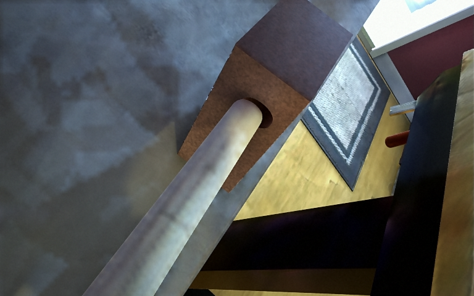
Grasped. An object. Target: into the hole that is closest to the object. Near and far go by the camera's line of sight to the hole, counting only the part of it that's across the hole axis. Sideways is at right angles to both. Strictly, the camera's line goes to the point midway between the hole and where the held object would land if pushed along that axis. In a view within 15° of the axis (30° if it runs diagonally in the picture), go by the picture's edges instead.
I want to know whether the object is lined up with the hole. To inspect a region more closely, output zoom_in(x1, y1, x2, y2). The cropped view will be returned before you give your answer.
zoom_in(180, 50, 320, 190)
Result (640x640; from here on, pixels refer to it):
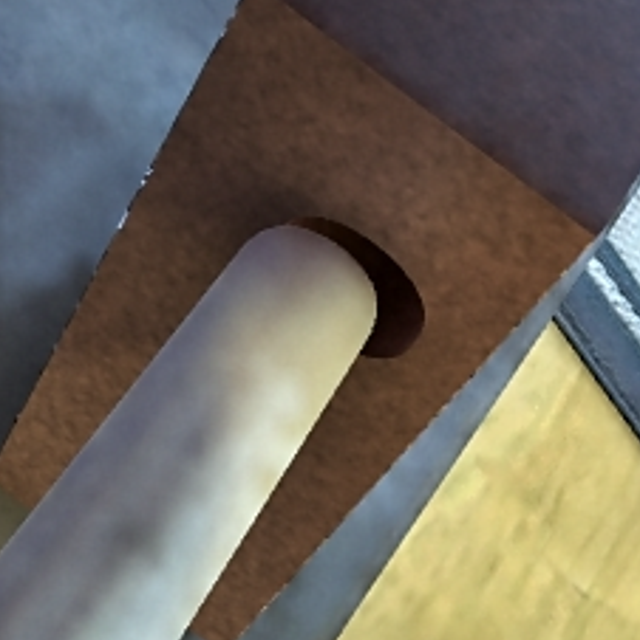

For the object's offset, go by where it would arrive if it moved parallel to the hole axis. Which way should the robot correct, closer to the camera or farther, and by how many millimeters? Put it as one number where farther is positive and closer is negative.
+1.5 mm

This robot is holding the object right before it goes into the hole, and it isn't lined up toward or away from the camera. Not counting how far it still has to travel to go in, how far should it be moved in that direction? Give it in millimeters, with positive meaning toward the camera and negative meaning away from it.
-1.5 mm

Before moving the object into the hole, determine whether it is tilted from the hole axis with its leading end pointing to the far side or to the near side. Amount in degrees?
far side, 9°

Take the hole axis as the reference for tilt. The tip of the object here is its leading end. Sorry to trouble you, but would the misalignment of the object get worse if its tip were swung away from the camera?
Yes

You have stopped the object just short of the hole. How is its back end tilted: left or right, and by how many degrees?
Right, 3°

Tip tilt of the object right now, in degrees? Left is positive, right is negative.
+3°

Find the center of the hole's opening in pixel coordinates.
(345, 289)

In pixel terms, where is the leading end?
(321, 269)

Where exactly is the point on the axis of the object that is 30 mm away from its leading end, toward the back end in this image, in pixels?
(152, 512)

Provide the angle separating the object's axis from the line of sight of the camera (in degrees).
37°

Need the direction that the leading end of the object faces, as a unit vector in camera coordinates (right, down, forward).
[0.37, -0.57, 0.73]

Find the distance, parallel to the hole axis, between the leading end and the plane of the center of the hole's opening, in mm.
1.4 mm

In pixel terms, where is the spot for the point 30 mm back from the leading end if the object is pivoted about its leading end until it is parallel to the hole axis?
(107, 536)

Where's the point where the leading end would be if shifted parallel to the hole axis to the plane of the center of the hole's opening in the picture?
(329, 258)
